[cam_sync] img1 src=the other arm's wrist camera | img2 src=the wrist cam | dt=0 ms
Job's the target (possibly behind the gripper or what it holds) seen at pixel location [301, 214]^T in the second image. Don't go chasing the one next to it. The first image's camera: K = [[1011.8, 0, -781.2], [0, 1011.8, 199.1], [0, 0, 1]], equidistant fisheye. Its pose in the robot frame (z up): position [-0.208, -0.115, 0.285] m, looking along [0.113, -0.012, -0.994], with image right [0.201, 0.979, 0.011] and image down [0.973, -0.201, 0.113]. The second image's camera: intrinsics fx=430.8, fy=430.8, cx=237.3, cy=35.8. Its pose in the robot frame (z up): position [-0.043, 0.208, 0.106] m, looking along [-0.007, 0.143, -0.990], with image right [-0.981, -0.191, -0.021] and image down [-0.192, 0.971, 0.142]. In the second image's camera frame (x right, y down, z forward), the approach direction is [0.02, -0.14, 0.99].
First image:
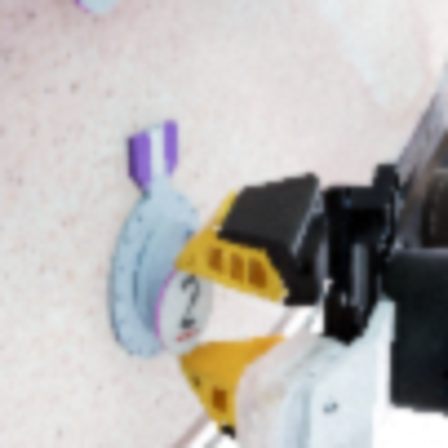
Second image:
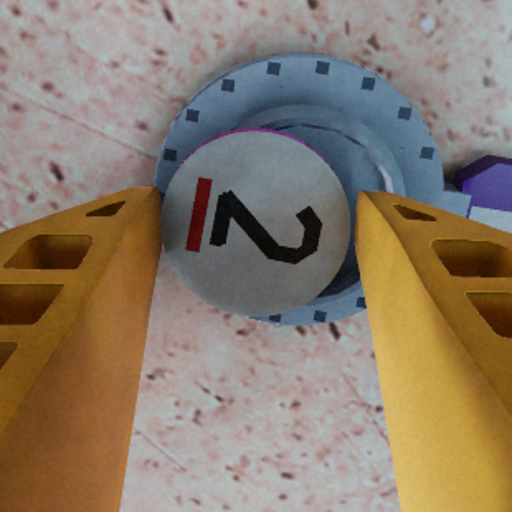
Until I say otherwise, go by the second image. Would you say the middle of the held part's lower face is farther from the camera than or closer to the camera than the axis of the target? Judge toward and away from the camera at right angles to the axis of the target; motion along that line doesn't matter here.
Closer
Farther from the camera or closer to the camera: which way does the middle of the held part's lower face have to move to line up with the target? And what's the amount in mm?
Farther, 3.6 mm
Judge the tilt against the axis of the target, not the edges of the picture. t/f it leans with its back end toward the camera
true
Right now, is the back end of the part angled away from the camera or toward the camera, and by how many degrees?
Toward the camera, 5 degrees
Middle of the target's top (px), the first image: (175, 278)
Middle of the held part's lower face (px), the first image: (183, 305)
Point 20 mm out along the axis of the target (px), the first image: (209, 286)
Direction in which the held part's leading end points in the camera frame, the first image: [0.07, -0.16, 0.98]
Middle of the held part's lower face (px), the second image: (254, 217)
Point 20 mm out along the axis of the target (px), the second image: (315, 274)
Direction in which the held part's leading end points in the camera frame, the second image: [0.03, -0.05, 1.00]
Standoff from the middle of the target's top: 5.1 mm
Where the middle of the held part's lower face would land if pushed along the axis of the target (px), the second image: (254, 205)
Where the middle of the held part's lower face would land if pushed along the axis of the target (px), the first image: (174, 303)
